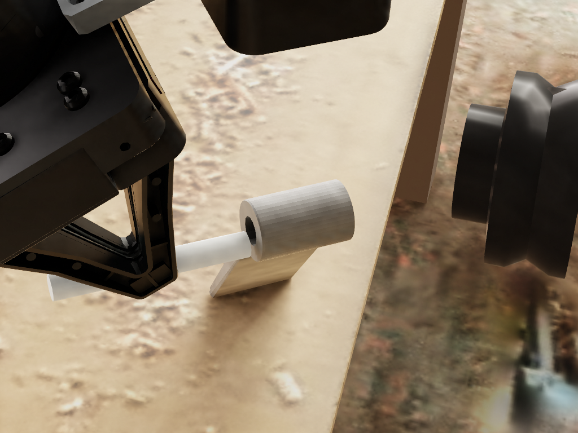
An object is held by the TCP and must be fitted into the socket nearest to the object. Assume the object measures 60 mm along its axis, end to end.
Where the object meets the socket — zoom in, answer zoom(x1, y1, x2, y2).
zoom(140, 170, 290, 320)
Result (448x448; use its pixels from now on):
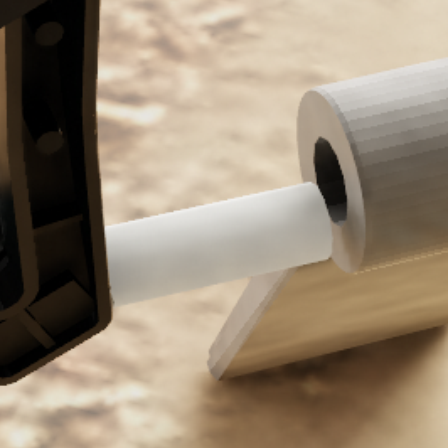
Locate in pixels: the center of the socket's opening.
[330, 181]
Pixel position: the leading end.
[319, 220]
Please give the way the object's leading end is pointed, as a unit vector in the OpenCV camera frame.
[0.93, -0.20, 0.31]
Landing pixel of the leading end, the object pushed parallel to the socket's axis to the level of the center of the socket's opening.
[344, 214]
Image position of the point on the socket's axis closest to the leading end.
[305, 187]
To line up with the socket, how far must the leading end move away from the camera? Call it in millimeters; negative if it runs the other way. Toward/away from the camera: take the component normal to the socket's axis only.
2.1
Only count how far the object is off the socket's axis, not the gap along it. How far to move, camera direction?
2.1 mm away from the camera.
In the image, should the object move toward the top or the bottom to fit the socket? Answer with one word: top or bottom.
top
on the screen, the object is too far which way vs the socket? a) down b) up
a
